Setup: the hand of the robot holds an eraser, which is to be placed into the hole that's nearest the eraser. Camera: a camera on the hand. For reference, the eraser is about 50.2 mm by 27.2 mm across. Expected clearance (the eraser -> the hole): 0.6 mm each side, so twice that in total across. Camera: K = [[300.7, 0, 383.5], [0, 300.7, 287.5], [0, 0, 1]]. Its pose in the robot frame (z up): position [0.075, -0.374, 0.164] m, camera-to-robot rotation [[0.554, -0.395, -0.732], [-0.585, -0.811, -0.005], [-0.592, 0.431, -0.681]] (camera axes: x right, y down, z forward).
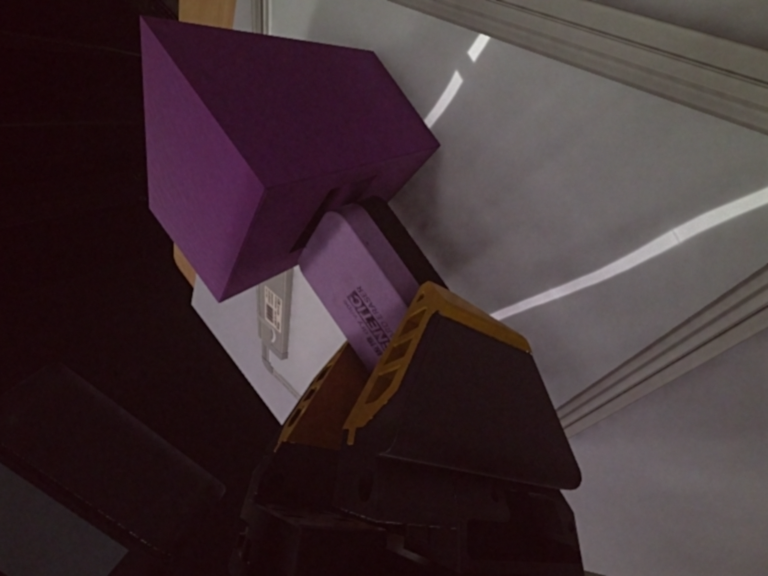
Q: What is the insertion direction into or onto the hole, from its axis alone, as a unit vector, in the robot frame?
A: [0.00, 1.00, 0.00]
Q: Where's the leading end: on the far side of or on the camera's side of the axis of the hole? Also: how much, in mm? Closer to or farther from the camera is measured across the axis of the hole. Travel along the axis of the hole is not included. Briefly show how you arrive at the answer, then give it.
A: Leading end at [331, 226], hole at [329, 217]
Gap along the axis ≈ 3.3 mm
Pushed straight in, it lands at [327, 220]
Its miss has a component of 1.6 px away from the camera
Scale that way ≈ 0.61 px/mm
Offset = 1.6 / 0.61 = 2.6 mm
Answer: Far side, 2.6 mm
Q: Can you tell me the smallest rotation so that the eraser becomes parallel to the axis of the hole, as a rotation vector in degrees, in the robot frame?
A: [3, 0, -2]
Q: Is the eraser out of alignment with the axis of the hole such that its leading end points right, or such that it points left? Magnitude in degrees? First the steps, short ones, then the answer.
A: Leading end at [331, 226]
50 mm back along its center line: [392, 312]
If it were straight, that would be at [393, 311]
The difference has a component of 1.0 px left
At about 2.13 px/mm, that's 1.0 / 2.13 = 0.5 mm
Its back end leans asin(0.5 / 50) = 1° that way, so its leading end points right
Answer: Right, 1°
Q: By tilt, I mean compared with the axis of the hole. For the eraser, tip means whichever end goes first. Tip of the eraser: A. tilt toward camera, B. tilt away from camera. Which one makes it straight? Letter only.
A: A
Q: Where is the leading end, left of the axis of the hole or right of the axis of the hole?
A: Left
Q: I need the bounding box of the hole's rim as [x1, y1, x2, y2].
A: [287, 174, 377, 254]
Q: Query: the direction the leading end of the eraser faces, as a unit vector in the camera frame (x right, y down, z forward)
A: [-0.58, -0.81, 0.06]
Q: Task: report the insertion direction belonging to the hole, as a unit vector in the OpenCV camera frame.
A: [-0.59, -0.81, -0.01]
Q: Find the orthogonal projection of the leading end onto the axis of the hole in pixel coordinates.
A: [333, 223]
